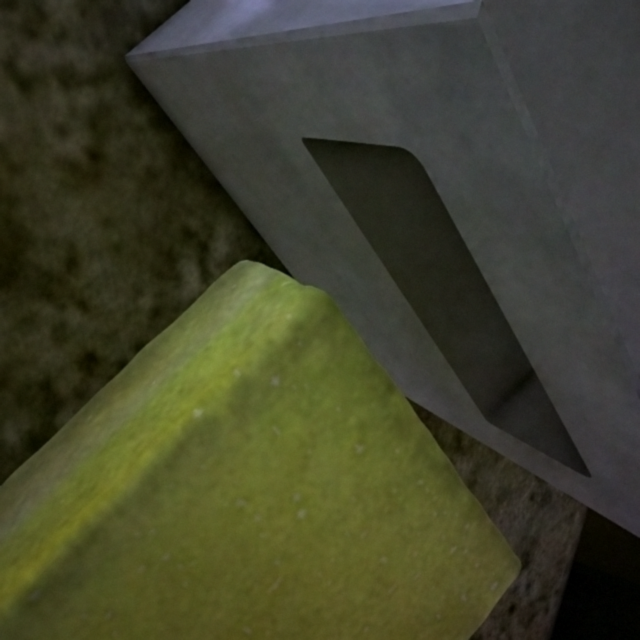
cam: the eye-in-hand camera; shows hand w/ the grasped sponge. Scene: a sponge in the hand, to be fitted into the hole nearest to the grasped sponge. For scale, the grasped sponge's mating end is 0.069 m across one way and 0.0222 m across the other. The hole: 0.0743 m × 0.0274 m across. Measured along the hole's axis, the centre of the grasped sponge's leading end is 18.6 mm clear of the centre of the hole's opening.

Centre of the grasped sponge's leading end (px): x=403, y=421
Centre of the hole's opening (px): x=460, y=324
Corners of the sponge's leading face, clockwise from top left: x=245, y=248, x=327, y=283, x=534, y=564, x=446, y=500
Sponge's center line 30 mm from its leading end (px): x=265, y=574
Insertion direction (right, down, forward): [0.69, -0.70, 0.19]
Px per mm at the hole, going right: 6.2
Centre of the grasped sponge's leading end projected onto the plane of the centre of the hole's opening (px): x=481, y=335

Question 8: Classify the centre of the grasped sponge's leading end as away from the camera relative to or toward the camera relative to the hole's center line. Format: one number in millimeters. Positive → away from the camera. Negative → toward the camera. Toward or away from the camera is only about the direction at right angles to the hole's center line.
-2.7

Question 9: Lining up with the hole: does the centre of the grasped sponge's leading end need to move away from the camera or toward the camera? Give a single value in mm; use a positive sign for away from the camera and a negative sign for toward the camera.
+2.7

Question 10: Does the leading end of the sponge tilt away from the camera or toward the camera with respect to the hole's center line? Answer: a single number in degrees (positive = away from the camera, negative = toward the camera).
+1
